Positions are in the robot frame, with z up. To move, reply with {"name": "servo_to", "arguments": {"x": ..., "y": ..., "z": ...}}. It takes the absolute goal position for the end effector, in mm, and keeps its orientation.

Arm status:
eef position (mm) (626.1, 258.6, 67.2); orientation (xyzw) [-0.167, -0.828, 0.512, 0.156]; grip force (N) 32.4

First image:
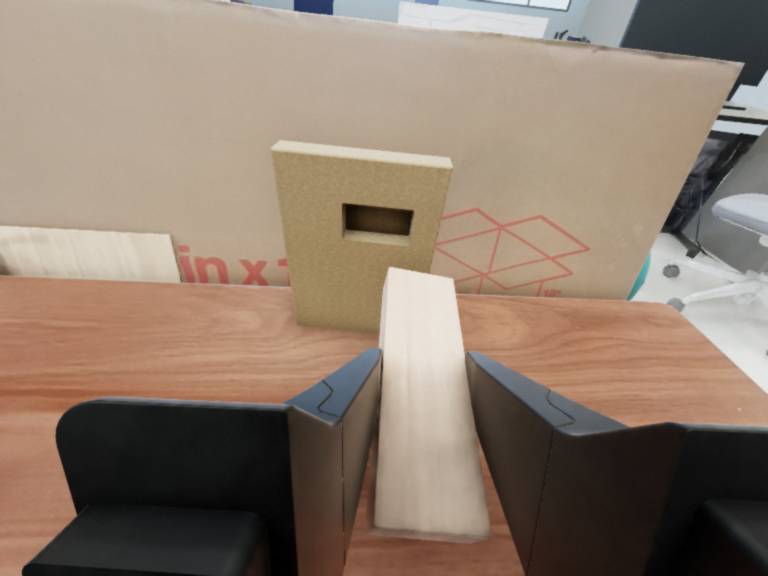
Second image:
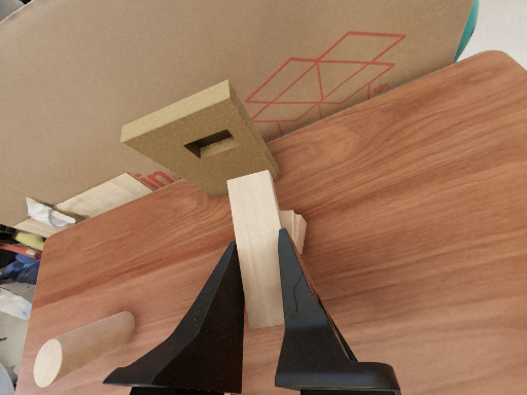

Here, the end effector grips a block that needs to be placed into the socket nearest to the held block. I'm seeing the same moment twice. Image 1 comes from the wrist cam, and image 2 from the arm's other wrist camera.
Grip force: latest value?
32.4 N
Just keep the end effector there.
{"name": "servo_to", "arguments": {"x": 626.1, "y": 258.6, "z": 67.2}}
